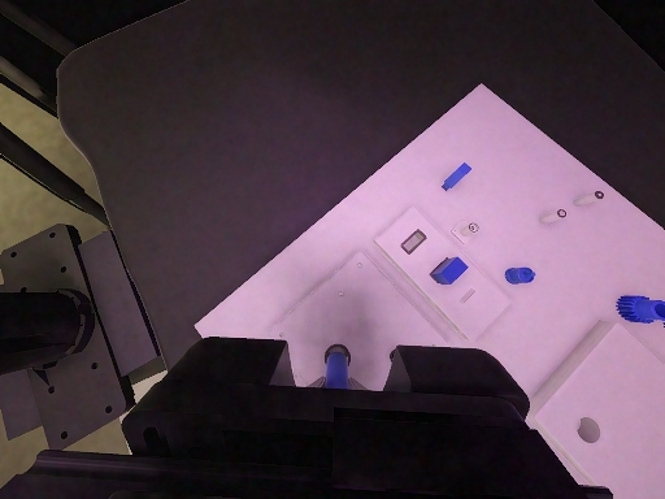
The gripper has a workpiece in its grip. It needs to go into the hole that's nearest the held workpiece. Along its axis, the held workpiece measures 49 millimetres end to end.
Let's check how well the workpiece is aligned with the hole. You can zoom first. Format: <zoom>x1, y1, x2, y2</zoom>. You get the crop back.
<zoom>260, 300, 390, 430</zoom>
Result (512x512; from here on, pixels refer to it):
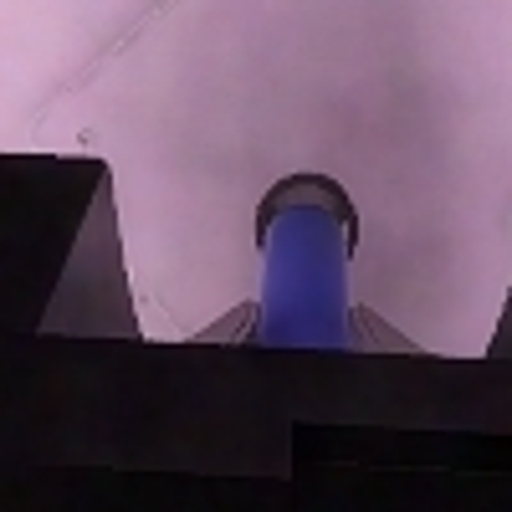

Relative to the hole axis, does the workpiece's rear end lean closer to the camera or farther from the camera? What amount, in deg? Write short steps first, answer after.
Leading end at (305, 242)
30 mm back along its center line: (303, 332)
If it were straight, that would be at (305, 297)
The difference has a component of 36.6 px farther from the camera
At about 6.63 px/mm, that's 36.6 / 6.63 = 5.5 mm
Its rear end leans asin(5.5 / 30) = 11° that way, so its leading end points closer to the camera
=> farther, 11°

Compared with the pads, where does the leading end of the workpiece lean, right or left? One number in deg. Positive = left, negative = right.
0

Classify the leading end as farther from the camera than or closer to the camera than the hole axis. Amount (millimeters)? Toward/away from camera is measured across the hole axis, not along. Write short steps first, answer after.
Leading end at (305, 242), hole at (306, 228)
Gap along the axis ≈ 9.5 mm
Pushed straight in, it lands at (305, 228)
Its miss has a component of 0.1 px closer to the camera
Scale that way ≈ 5.13 px/mm
Offset = 0.1 / 5.13 = 0.0 mm
=> 0.0 mm

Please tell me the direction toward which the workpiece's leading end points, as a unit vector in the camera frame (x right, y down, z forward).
[0.03, 0.01, 1.00]

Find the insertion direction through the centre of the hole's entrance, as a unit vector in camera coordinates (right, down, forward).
[0.02, 0.19, 0.98]

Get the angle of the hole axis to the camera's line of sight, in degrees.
15°

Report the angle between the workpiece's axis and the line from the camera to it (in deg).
26°

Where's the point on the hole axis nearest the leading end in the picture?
(306, 242)
